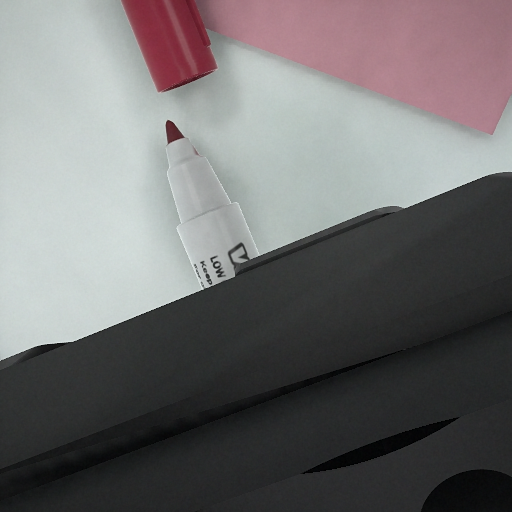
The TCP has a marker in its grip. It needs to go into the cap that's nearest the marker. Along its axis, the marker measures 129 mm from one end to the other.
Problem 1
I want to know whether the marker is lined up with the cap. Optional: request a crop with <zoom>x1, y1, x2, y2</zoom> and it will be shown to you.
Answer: <zoom>20, 40, 220, 240</zoom>
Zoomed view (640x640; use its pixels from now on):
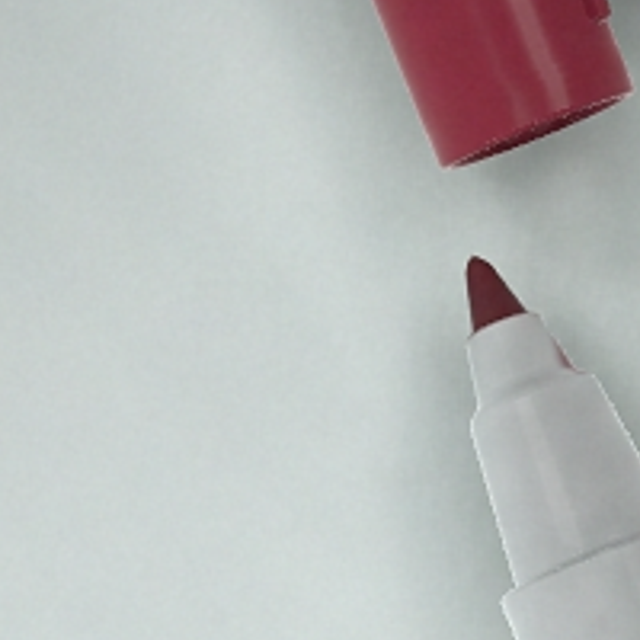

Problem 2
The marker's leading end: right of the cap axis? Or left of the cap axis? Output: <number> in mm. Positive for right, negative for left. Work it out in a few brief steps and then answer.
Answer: Leading end at (471, 253), cap at (538, 132)
Gap along the axis ≈ 6.1 mm
Pushed straight in, it lands at (437, 174)
Its miss has a component of 109.6 px left
Scale that way ≈ 13.43 px/mm
Offset = 109.6 / 13.43 = 8.2 mm
Answer: -8.2

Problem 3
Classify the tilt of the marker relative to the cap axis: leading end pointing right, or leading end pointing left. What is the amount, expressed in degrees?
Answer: 0°

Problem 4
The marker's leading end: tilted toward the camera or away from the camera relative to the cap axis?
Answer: away

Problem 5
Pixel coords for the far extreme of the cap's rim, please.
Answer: (538, 138)

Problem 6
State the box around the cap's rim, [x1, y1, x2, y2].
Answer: [452, 97, 623, 167]

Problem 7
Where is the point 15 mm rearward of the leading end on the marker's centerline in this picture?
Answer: (547, 437)

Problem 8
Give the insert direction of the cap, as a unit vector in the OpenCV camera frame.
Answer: [-0.36, -0.88, -0.31]

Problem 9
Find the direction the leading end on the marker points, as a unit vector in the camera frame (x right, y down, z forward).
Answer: [-0.38, -0.92, -0.05]

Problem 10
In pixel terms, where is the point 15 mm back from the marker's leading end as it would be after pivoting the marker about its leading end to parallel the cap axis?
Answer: (550, 437)

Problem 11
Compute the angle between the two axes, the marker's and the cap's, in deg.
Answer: 15°
